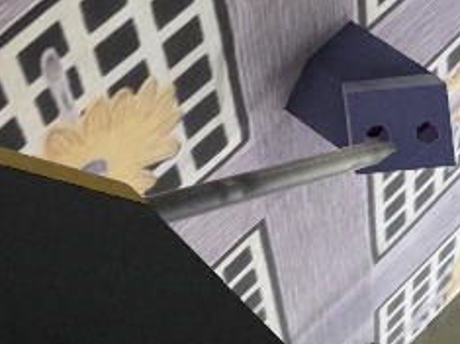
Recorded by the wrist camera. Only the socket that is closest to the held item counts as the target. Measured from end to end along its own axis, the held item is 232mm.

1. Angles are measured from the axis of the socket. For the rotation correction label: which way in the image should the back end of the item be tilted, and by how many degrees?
Right, 25°
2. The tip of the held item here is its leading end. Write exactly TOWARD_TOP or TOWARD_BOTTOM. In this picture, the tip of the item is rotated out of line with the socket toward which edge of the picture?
TOWARD_BOTTOM
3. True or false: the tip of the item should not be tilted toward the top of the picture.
False
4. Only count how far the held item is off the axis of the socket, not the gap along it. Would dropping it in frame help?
Yes
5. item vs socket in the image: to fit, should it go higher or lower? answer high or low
low
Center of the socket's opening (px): (377, 137)
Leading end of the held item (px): (392, 147)
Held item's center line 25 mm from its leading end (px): (358, 155)
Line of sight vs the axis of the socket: 9°
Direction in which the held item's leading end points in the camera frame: [0.54, 0.02, 0.84]
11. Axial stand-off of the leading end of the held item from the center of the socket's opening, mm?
Can't tell exactly when looking along the axis: roughly 0 to 32 mm. A look from the side would help.
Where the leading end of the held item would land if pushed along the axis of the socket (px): (384, 133)
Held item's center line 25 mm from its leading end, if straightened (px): (399, 161)
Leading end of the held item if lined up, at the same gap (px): (384, 151)
